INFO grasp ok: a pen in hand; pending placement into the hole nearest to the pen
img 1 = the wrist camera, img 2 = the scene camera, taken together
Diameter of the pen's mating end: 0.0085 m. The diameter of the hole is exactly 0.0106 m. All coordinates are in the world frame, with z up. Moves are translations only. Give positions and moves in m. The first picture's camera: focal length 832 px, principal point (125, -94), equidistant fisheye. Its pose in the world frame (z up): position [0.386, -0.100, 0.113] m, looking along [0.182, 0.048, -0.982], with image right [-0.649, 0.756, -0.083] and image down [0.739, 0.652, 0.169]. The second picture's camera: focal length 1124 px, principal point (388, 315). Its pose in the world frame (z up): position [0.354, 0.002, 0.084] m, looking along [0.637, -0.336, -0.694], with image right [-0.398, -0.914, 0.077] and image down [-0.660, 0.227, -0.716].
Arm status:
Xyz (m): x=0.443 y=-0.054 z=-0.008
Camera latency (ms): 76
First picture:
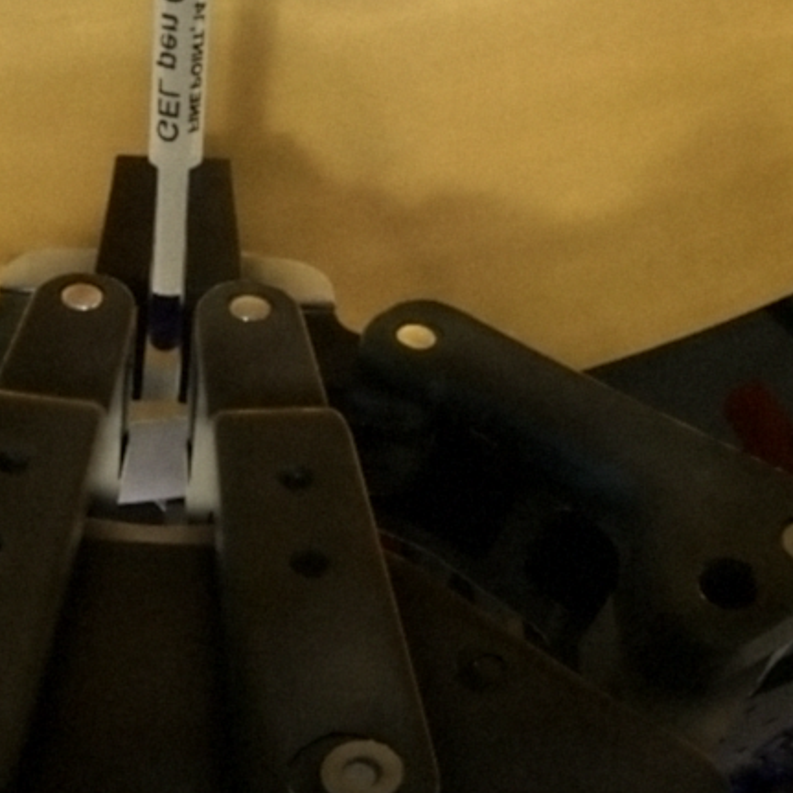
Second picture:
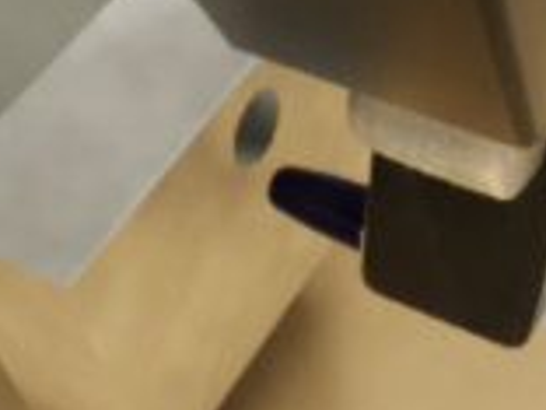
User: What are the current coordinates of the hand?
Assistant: x=0.443 y=-0.054 z=-0.008

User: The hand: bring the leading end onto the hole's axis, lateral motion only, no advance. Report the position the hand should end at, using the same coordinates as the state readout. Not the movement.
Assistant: x=0.444 y=-0.055 z=-0.002

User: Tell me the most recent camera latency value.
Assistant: 76 ms
